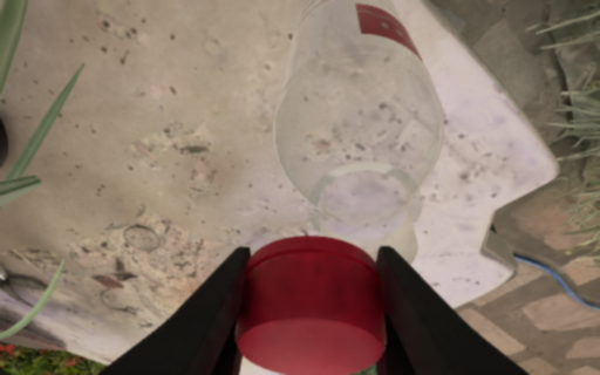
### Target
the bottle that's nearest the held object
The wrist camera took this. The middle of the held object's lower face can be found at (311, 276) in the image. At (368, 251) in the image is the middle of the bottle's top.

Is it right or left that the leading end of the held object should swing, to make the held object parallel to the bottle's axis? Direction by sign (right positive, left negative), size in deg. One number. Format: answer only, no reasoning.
0
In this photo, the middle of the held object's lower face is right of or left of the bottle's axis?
left
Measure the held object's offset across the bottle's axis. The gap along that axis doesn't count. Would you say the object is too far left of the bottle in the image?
Yes
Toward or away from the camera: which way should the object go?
Away from the camera
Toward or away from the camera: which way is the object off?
Toward the camera
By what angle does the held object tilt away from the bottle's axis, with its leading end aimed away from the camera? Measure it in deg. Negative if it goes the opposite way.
-4
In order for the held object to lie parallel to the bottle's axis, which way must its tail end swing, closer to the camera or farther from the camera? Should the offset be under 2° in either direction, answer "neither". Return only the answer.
closer
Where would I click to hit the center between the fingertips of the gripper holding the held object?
(312, 264)
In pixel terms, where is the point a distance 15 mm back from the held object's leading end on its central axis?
(310, 338)
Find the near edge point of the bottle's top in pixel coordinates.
(369, 216)
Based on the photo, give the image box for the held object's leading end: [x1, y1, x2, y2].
[245, 235, 379, 309]
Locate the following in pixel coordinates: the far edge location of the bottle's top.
(366, 281)
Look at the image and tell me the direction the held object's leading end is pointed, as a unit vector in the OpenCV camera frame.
[0.05, -0.70, 0.72]
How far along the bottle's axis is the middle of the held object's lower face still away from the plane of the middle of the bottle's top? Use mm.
9.0 mm
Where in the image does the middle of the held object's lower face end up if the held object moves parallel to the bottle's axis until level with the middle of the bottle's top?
(313, 248)
